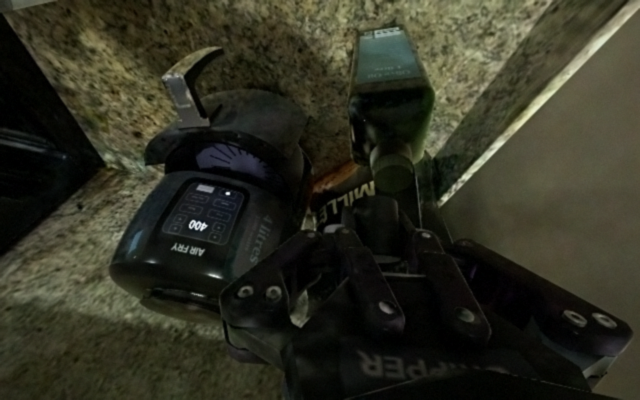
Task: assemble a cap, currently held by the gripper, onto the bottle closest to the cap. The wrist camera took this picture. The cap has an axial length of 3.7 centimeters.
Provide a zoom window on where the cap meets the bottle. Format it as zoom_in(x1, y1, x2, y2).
zoom_in(280, 140, 420, 280)
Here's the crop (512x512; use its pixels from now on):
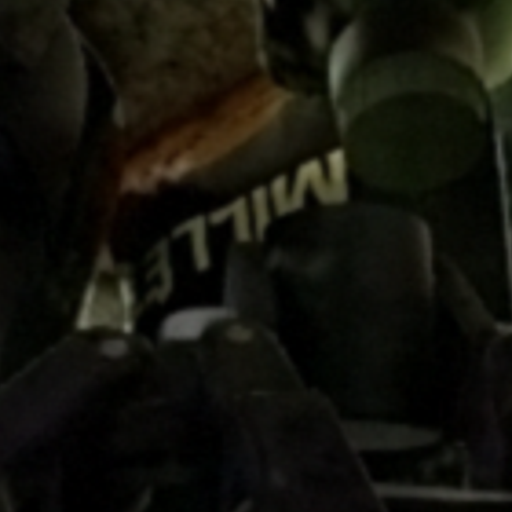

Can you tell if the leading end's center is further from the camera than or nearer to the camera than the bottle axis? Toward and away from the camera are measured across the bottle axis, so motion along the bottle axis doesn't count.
Further

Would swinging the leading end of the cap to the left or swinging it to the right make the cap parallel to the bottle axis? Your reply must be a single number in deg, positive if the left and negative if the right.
1

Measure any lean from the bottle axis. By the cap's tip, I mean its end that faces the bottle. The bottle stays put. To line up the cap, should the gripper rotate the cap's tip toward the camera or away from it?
Rotate the tip 18° away from the camera.

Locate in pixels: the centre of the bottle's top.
(412, 144)

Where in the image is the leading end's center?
(343, 236)

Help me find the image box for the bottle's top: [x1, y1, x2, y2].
[342, 91, 485, 192]

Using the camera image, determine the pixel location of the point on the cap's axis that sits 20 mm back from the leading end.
(346, 338)

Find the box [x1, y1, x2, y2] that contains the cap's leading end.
[262, 202, 428, 265]

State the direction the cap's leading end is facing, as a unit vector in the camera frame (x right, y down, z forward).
[0.06, -0.91, 0.40]

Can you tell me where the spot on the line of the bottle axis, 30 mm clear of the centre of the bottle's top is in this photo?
(425, 261)

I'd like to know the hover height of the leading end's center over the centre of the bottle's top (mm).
21

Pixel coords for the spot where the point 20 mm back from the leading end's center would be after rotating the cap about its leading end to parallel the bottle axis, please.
(345, 323)

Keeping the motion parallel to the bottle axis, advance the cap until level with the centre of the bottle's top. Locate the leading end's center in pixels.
(341, 160)

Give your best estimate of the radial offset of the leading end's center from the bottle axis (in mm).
14
